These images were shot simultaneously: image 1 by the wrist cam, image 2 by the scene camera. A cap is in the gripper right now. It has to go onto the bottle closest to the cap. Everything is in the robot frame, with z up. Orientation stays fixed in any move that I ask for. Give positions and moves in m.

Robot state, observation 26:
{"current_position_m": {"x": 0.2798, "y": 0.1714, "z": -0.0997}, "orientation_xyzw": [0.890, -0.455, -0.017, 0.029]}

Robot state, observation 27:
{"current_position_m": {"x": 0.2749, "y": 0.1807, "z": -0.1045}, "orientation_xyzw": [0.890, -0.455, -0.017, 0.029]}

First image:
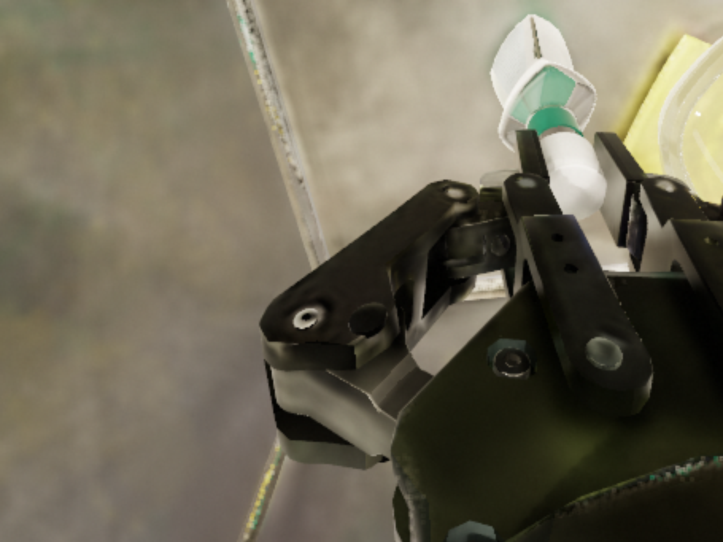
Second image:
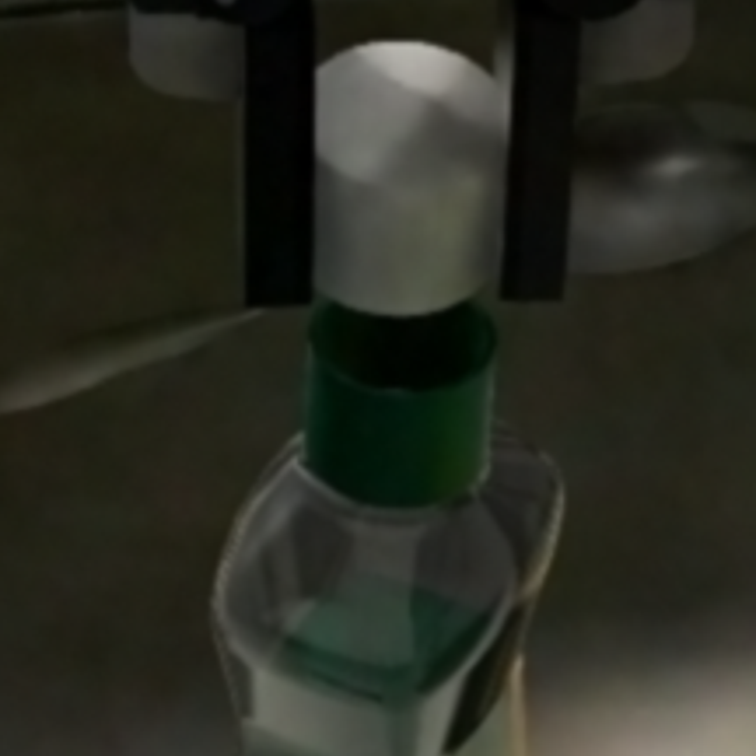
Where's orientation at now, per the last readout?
[0.890, -0.455, -0.017, 0.029]
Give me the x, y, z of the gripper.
{"x": 0.2749, "y": 0.1807, "z": -0.1045}
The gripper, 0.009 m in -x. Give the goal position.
{"x": 0.2659, "y": 0.1807, "z": -0.1045}
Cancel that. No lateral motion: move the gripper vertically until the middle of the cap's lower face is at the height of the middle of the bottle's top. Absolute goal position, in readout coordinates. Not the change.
{"x": 0.2749, "y": 0.1807, "z": -0.1167}
